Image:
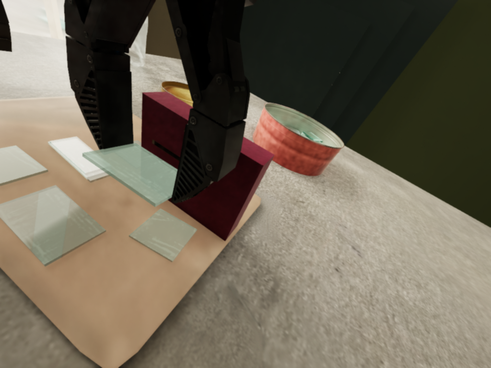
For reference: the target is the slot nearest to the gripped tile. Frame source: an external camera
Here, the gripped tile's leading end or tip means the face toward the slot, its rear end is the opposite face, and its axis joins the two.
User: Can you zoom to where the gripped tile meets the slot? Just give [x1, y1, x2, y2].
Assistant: [80, 80, 260, 260]
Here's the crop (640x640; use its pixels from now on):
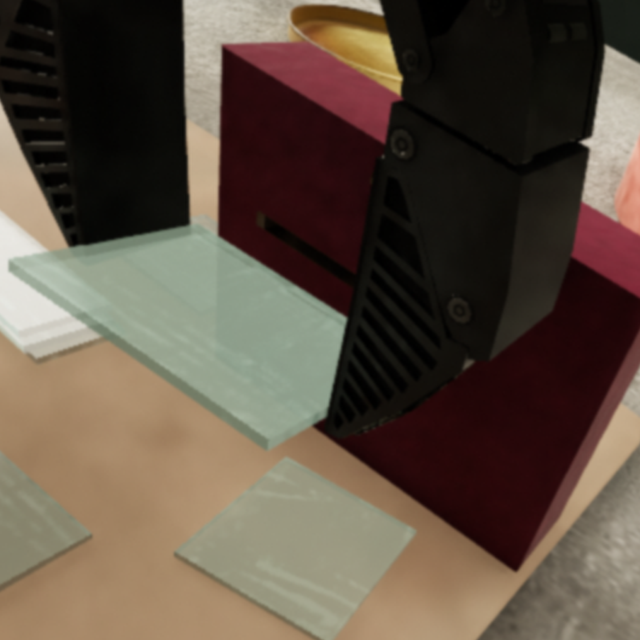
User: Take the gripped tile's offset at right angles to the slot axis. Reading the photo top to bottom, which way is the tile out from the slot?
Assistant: Toward the top
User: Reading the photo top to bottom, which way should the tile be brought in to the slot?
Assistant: Toward the bottom
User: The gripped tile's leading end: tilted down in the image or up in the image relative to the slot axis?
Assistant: Down
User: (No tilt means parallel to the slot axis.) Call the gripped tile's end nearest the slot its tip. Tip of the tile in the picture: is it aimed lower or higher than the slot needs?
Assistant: lower
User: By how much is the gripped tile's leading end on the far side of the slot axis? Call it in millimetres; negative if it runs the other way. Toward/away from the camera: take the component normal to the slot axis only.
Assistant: -4.3
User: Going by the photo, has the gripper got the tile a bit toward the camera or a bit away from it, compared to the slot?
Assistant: A bit toward the camera, 4.3 mm.
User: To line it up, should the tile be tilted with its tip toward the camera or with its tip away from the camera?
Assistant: Tilt it 4.9° with its tip toward the camera.
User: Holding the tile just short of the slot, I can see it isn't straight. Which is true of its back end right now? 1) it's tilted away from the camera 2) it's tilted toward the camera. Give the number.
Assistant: 2
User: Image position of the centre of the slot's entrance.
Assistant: (358, 283)
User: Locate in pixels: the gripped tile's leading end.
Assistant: (300, 293)
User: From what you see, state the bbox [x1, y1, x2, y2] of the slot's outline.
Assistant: [264, 215, 460, 356]
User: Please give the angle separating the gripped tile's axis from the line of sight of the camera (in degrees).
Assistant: 48.8°
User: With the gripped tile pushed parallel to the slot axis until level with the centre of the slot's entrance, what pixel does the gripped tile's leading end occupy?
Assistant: (361, 268)
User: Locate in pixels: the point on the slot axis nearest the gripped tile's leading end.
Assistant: (297, 310)
